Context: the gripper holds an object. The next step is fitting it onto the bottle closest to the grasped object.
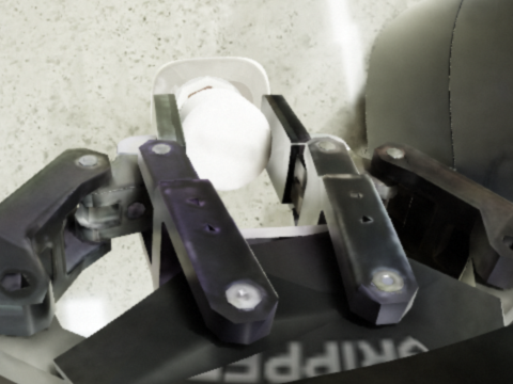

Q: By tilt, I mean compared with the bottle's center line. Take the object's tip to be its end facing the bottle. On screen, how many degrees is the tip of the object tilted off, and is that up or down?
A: 10°, up
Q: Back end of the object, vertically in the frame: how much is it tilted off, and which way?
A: 10°, down
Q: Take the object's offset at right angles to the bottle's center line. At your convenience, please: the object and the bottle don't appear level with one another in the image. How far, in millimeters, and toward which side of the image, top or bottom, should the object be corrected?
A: Toward the top, 6.9 mm
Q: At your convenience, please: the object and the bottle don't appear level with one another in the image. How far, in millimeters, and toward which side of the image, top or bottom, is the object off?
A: Toward the bottom, 6.9 mm
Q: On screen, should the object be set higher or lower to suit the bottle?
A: higher
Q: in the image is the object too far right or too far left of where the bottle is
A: too far right
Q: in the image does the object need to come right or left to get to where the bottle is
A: left
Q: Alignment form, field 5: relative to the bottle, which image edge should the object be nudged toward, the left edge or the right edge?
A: Left edge
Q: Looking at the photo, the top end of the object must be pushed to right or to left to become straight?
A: left
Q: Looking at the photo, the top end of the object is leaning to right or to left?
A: right
